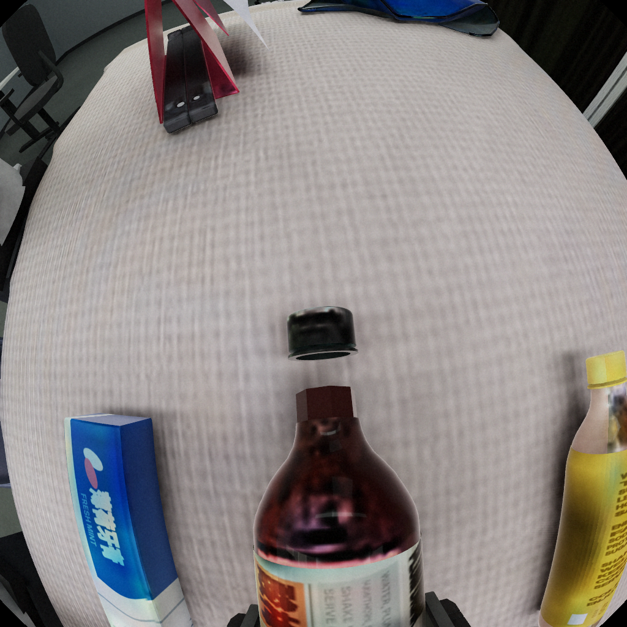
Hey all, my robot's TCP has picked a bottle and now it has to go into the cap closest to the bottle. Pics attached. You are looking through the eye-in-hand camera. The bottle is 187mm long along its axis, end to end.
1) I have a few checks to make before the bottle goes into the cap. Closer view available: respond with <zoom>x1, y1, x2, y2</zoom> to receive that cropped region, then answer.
<zoom>230, 230, 550, 550</zoom>
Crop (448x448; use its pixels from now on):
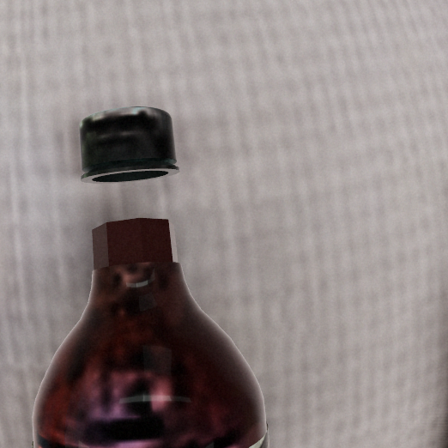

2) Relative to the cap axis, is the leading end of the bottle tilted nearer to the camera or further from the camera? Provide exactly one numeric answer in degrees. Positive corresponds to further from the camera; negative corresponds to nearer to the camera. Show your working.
If it were straight, the bottle would be seen about 90° from end-on
It's seen about 77° from end-on
Its back end leans 90 - 77 = 13° nearer to the camera, so its leading end points further from the camera
Answer: +13

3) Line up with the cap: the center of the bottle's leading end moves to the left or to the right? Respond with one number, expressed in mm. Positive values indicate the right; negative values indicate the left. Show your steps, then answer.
Leading end at (133, 227), cap at (130, 176)
Gap along the axis ≈ 15.2 mm
Pushed straight in, it lands at (128, 176)
Its miss has a component of 1.5 px to the left
Scale that way ≈ 3.38 px/mm
Offset = 1.5 / 3.38 = 0.4 mm
Answer: +0.4
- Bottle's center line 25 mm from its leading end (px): (140, 313)
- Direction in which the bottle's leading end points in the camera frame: [-0.07, -0.87, 0.48]
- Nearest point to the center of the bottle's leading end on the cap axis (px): (135, 227)
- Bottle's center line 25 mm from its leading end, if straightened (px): (141, 311)
